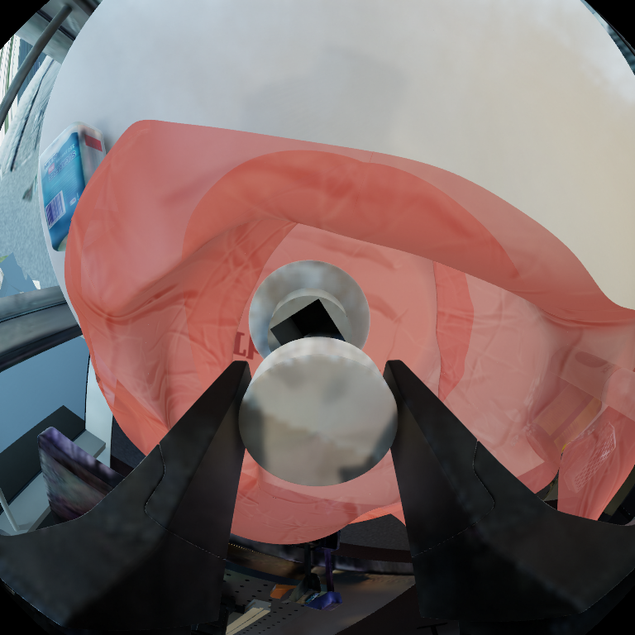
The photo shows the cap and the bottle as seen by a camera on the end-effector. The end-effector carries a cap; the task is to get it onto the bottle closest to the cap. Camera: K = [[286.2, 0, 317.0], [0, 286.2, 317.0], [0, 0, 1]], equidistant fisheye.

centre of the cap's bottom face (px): (317, 403)
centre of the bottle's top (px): (309, 337)
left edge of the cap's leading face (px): (249, 403)
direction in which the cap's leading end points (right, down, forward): [-0.02, -0.20, 0.98]
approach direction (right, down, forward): [-0.03, -0.20, 0.98]
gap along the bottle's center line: 28.1 mm
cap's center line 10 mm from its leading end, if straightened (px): (318, 421)
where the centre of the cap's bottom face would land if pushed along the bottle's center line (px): (315, 367)
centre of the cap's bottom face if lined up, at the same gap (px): (309, 365)

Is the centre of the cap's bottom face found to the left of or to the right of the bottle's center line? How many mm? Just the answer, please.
2.0 mm right

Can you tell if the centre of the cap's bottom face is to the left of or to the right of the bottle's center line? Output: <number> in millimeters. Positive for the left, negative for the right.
-2.0

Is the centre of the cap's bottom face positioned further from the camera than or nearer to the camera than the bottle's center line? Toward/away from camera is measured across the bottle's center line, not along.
further

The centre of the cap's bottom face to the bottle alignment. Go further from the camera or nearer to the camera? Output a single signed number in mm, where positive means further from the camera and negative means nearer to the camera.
-11.6
